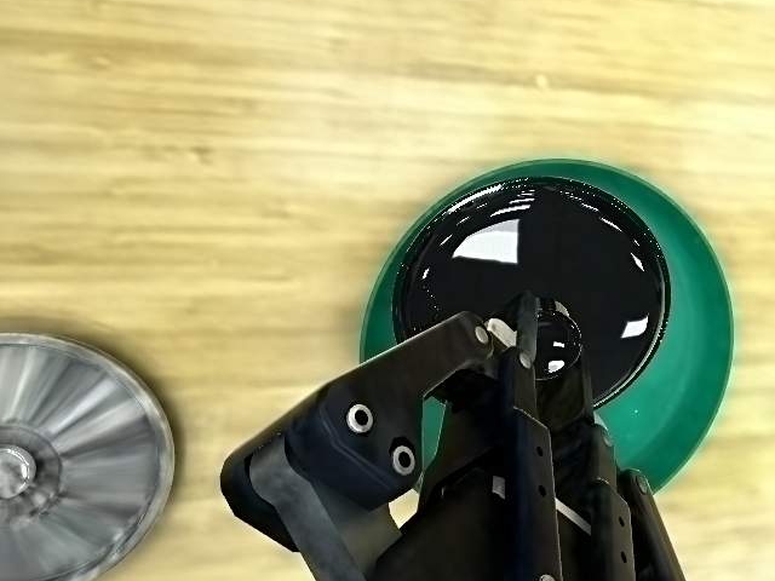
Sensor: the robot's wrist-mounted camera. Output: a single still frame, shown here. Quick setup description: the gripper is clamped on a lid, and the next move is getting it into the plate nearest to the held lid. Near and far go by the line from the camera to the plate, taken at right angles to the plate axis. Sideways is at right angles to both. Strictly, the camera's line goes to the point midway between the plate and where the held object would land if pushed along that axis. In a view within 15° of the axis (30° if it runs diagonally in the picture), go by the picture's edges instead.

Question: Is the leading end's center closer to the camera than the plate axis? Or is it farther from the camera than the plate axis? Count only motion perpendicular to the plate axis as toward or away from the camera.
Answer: Closer
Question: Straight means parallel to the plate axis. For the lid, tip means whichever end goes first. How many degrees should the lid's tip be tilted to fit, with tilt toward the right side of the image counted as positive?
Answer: -9°
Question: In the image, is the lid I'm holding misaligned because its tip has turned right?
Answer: Yes
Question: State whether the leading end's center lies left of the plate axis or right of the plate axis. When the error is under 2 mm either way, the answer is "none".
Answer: none
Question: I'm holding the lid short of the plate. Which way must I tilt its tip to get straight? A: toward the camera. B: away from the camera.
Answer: B
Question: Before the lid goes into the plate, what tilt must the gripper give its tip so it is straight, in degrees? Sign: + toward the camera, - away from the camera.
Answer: -11°
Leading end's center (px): [537, 311]
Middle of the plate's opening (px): [562, 350]
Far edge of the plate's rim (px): [645, 497]
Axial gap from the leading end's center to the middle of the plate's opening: 17.4 mm
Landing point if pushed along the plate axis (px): [532, 301]
